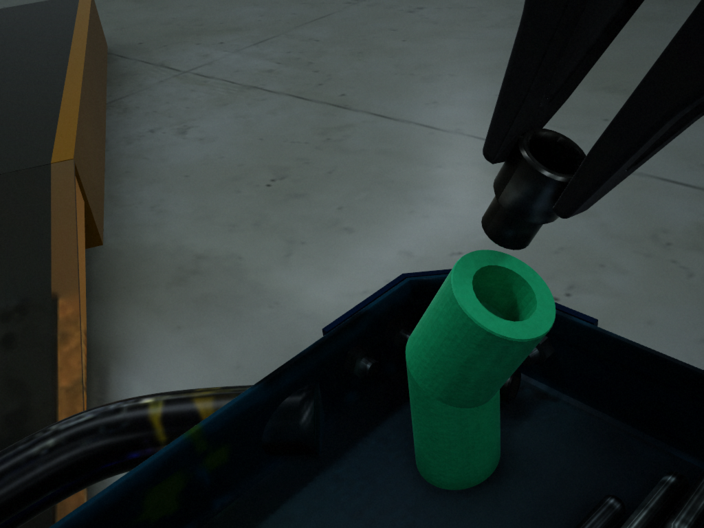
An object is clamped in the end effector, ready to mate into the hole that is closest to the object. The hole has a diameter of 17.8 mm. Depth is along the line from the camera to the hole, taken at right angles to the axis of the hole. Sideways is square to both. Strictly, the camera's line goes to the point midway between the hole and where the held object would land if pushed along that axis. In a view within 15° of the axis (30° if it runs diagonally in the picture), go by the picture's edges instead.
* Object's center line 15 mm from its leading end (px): (534, 186)
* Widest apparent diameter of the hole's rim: 72 px
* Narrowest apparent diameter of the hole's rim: 47 px
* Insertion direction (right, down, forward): [-0.30, 0.63, 0.72]
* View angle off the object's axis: 51°
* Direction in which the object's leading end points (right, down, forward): [-0.28, 0.63, 0.72]
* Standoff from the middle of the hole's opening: 19.6 mm
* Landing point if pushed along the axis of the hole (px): (471, 282)
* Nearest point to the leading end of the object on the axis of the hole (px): (541, 242)

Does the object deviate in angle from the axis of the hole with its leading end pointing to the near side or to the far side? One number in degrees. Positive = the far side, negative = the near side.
1

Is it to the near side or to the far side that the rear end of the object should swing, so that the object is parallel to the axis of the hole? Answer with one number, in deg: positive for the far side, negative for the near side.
1

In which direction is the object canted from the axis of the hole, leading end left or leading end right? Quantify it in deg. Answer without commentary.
1° right
